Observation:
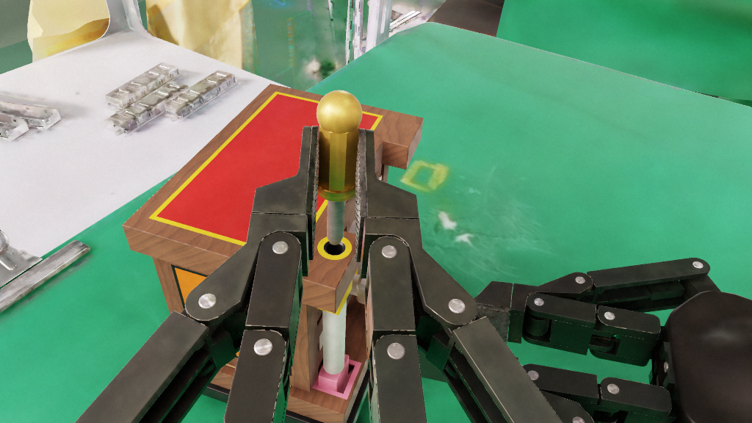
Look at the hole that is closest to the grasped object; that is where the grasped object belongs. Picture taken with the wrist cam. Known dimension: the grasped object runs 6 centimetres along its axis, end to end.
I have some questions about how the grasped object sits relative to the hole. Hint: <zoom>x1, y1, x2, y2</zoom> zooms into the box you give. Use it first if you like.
<zoom>270, 190, 390, 310</zoom>
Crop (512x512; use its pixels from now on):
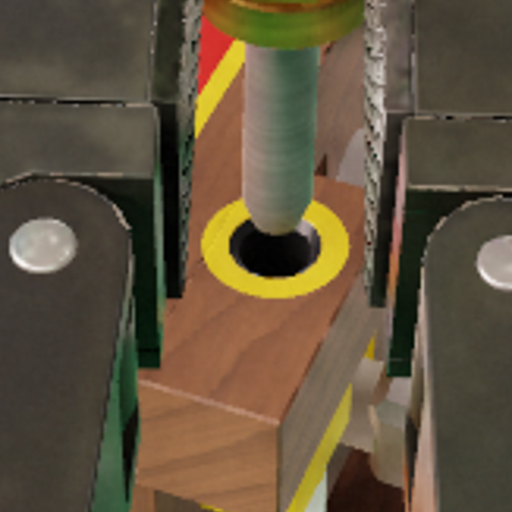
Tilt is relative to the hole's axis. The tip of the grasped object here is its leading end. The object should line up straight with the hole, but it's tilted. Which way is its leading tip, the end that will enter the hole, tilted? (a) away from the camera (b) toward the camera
b
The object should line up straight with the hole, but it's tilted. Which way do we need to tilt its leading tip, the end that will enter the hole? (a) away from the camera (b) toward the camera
a
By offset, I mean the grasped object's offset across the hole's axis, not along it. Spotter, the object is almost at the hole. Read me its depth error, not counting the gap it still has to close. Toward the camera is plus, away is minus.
+2.6 mm
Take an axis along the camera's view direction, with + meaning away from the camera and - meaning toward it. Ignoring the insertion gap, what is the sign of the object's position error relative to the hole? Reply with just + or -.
-
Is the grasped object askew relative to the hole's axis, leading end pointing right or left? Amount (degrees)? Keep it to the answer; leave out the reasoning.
left, 0.9°
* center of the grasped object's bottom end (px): (276,220)
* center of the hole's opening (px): (275,244)
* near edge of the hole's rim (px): (275,274)
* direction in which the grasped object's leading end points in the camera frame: [-0.08, 0.77, 0.63]
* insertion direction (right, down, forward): [-0.06, 0.75, 0.66]
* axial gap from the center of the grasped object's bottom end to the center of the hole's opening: 5.5 mm
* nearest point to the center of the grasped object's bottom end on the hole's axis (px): (276,199)
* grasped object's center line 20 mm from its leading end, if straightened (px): (278,43)
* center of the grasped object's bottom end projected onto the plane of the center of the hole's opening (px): (275,265)
